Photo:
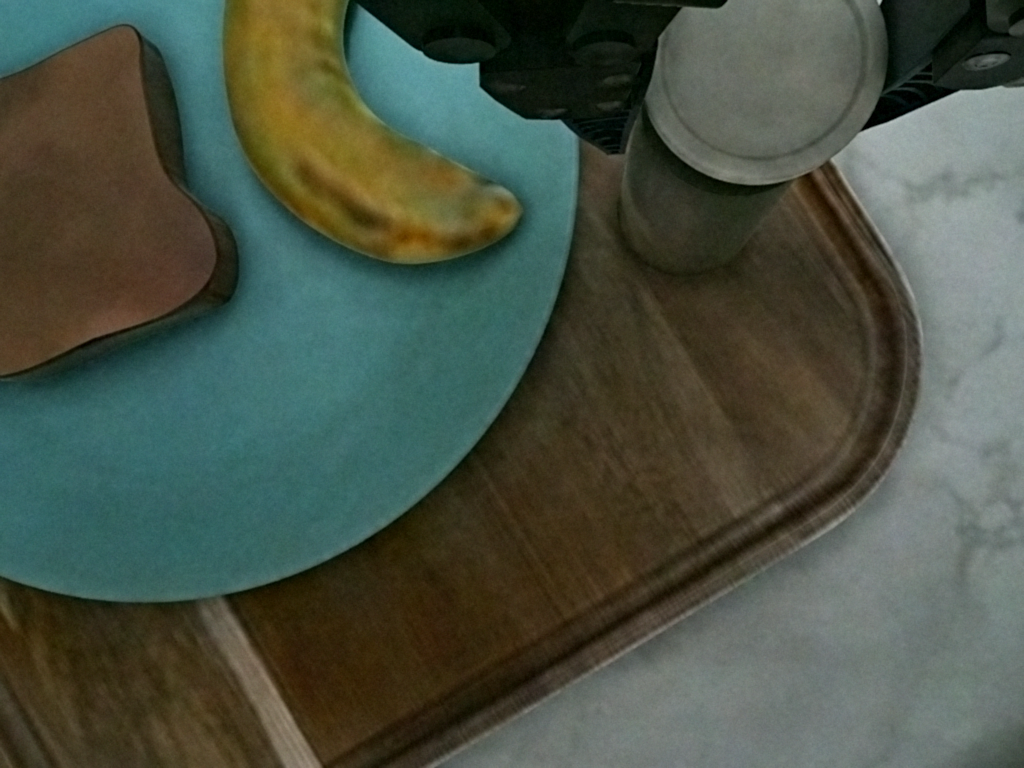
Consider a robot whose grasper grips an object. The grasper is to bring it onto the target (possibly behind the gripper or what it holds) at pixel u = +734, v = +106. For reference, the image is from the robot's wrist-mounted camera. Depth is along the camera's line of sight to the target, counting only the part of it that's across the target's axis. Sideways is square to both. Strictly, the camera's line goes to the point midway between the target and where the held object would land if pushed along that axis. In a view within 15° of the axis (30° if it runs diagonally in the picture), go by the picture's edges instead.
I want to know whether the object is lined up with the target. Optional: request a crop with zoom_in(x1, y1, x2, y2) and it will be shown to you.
zoom_in(590, 0, 960, 370)
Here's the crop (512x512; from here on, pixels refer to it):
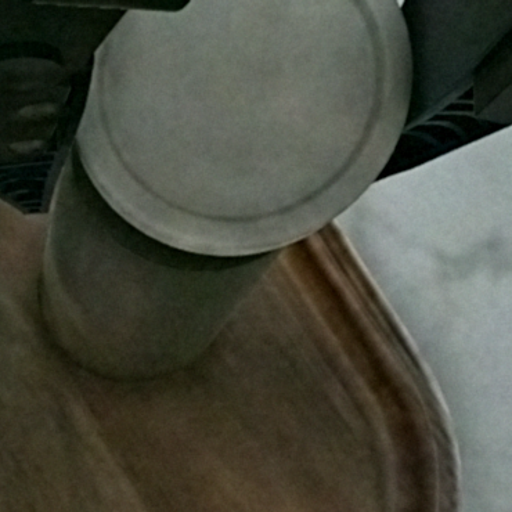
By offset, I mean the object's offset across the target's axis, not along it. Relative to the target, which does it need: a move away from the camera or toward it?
away
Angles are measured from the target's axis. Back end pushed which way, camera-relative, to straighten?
Away from the camera.
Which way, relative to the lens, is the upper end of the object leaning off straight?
Toward the lens
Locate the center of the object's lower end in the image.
(231, 92)
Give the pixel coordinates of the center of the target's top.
(200, 147)
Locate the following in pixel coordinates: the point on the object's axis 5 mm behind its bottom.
(240, 78)
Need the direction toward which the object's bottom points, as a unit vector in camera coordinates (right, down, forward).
[0.07, -0.02, 1.00]
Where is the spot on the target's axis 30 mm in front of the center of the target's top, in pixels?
(245, 59)
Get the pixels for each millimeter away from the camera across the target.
6.6
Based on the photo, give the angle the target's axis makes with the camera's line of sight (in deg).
22°
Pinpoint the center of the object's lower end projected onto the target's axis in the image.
(238, 73)
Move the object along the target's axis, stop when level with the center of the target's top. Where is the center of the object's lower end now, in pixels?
(194, 163)
